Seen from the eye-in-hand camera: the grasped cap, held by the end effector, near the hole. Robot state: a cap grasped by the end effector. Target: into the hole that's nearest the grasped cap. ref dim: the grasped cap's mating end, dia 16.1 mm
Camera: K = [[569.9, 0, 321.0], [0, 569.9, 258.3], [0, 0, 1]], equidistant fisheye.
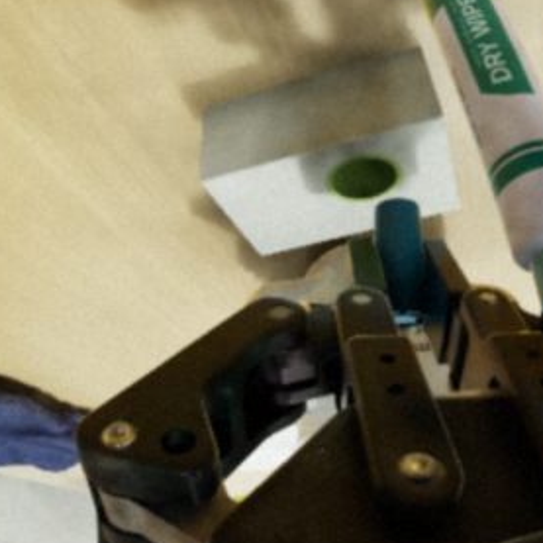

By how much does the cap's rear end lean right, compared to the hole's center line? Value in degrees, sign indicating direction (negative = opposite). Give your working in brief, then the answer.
Leading end at (397, 207)
30 mm back along its center line: (399, 302)
If it were straight, that would be at (414, 296)
The difference has a component of 14.9 px left
At about 3.54 px/mm, that's 14.9 / 3.54 = 4.2 mm
Its rear end leans asin(4.2 / 30) = 8° that way, so its leading end points right
So: -8

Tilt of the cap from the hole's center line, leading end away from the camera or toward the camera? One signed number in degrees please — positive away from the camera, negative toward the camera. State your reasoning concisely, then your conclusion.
Leading end at (397, 207)
30 mm back along its center line: (399, 302)
If it were straight, that would be at (414, 296)
The difference has a component of 5.5 px away from the camera
At about 1.46 px/mm, that's 5.5 / 1.46 = 3.8 mm
Its rear end leans asin(3.8 / 30) = 7° that way, so its leading end points toward the camera
So: -7
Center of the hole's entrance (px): (364, 179)
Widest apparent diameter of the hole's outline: 66 px
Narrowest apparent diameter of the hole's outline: 40 px
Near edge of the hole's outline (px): (359, 159)
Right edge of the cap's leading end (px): (419, 206)
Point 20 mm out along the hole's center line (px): (373, 233)
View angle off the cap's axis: 64 degrees
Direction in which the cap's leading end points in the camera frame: [0.02, -0.93, 0.36]
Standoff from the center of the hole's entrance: 11.1 mm
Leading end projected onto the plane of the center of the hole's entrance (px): (391, 178)
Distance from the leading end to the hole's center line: 8.6 mm
